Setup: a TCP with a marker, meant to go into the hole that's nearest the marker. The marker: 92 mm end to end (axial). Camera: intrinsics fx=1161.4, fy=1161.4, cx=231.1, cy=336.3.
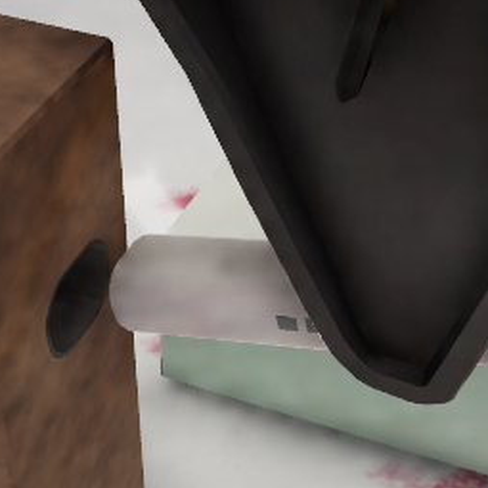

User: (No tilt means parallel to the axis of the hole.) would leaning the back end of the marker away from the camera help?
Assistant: yes

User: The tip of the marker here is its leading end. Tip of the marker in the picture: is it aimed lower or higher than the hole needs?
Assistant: lower

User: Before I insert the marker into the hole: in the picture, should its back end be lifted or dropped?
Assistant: Dropped

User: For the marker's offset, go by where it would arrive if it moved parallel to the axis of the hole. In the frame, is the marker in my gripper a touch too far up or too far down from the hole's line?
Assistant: up

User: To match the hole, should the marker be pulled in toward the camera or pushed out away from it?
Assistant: Pulled in
